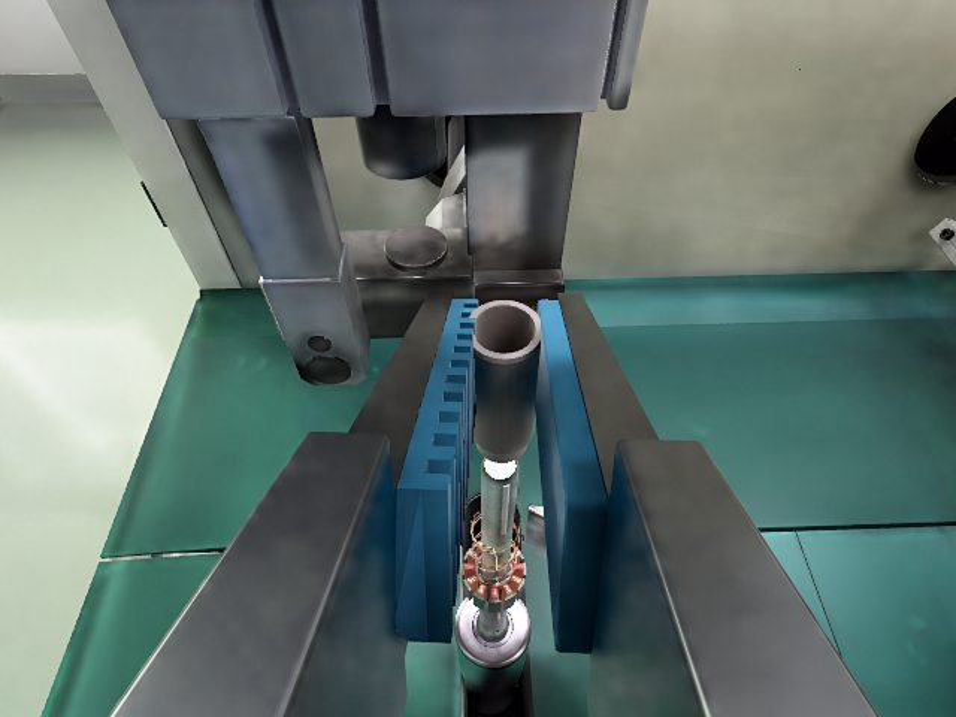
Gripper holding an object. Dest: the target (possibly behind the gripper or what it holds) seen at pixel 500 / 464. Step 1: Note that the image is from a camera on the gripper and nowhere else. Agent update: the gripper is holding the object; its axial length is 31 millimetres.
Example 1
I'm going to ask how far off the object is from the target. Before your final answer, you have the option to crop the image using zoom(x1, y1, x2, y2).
zoom(360, 330, 610, 580)
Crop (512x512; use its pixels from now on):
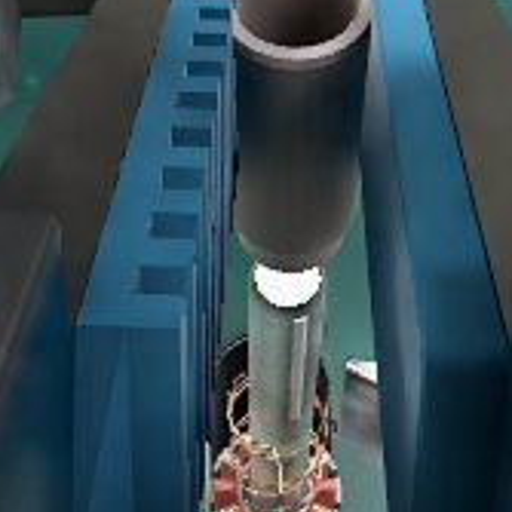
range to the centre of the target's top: 11.5 cm
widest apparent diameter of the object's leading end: 110 px
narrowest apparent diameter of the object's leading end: 96 px
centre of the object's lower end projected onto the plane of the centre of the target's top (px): (287,293)
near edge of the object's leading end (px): (288,274)
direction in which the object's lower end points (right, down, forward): [0.02, 0.60, 0.80]
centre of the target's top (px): (287,275)

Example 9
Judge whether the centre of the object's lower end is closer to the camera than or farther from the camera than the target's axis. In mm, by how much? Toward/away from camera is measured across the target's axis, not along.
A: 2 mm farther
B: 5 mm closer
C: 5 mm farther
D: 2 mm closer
D

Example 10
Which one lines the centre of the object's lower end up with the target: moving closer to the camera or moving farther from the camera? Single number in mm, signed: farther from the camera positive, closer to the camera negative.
2
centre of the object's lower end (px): (290,224)
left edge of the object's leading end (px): (236,222)

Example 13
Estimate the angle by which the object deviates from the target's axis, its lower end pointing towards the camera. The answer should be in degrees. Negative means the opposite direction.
-2

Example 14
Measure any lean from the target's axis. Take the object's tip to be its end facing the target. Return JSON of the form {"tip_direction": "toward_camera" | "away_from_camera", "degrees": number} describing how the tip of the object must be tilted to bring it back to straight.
{"tip_direction": "toward_camera", "degrees": 2}
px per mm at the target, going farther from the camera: 9.5
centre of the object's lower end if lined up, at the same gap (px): (290,206)
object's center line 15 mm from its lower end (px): (292,128)
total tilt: 2 degrees
